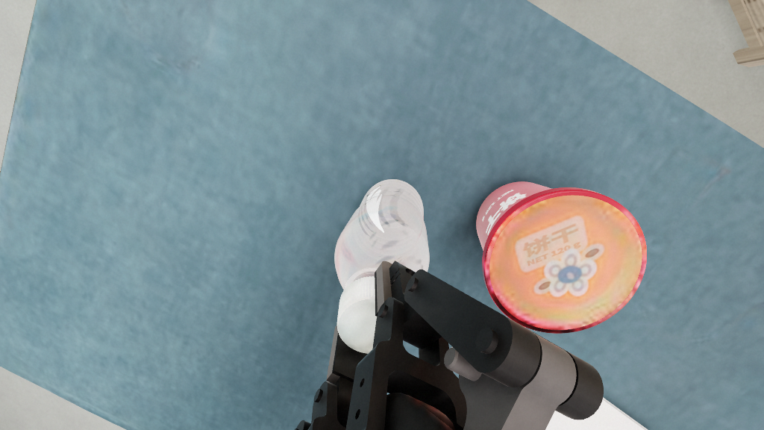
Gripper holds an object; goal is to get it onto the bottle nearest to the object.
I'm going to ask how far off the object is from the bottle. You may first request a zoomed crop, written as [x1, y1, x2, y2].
[320, 230, 450, 360]
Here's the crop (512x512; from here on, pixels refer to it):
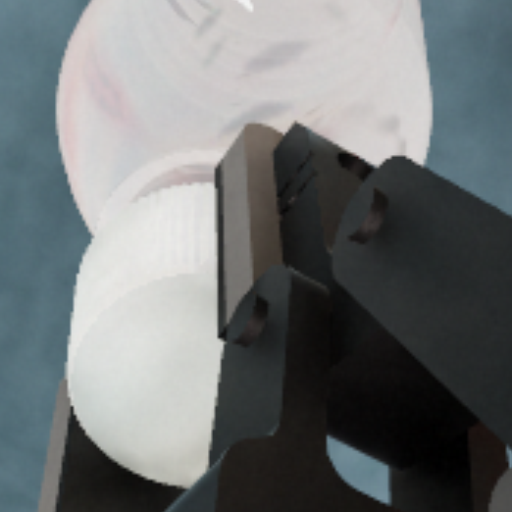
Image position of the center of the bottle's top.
(209, 262)
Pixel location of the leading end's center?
(205, 292)
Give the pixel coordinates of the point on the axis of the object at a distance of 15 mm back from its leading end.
(205, 370)
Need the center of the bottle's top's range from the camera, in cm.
18.5 cm
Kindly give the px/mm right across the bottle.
7.5
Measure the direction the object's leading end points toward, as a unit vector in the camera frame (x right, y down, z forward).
[-0.03, -0.37, 0.93]
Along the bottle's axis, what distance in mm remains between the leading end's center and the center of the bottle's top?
8 mm
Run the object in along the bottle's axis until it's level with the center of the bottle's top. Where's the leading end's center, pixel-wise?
(212, 260)
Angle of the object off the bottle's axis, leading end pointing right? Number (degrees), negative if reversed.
-7.5
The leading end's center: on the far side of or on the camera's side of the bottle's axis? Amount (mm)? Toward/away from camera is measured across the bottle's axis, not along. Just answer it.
0 mm
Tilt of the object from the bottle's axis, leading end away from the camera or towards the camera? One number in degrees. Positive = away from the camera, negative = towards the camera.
-4.9
